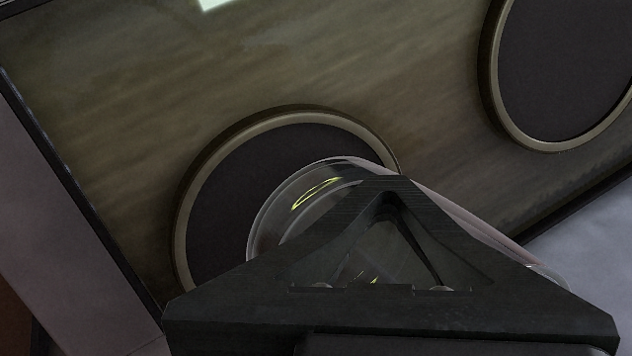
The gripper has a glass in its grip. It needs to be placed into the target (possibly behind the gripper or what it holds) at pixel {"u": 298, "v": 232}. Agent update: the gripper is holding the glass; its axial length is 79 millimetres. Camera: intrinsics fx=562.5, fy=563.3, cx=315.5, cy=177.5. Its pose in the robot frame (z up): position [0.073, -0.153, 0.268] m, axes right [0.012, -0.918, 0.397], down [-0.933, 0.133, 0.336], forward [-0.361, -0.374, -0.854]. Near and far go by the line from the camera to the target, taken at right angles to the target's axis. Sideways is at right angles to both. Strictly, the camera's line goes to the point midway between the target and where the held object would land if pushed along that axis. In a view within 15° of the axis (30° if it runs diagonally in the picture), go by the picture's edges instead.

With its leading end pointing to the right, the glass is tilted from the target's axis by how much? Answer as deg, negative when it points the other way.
-1

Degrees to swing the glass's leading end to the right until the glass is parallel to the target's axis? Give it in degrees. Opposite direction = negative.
1

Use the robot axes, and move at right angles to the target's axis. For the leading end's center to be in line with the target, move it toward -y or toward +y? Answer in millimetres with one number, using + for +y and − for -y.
7.3

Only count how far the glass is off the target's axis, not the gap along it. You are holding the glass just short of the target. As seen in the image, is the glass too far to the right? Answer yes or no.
Yes

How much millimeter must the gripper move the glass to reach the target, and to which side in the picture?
6.4 mm to the left

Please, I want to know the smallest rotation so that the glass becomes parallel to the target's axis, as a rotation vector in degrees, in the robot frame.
[-6, 6, 0]

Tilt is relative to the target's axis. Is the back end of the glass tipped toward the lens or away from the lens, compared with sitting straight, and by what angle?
Away from the lens, 8°

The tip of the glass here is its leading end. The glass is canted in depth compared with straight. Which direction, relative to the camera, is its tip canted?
Toward the camera
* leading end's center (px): [323, 233]
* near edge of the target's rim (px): [225, 155]
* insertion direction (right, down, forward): [-0.40, -0.34, 0.85]
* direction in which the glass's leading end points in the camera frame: [-0.48, -0.42, 0.77]
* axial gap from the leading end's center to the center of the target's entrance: 6.3 mm
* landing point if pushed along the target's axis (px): [317, 226]
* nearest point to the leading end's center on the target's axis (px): [305, 239]
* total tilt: 8 deg
